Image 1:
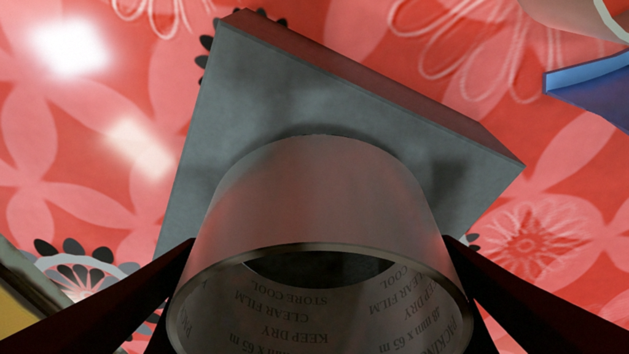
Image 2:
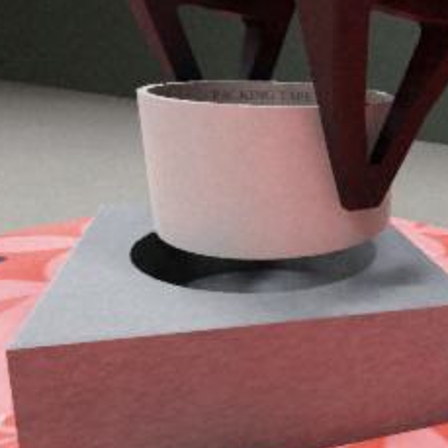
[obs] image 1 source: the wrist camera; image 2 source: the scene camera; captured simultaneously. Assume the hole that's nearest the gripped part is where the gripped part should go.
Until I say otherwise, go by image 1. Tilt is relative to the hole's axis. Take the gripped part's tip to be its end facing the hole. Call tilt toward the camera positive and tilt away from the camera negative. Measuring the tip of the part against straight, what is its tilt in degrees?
+5°
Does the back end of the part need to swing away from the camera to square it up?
No
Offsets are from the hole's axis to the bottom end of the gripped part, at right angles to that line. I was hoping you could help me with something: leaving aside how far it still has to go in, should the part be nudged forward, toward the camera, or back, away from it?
back
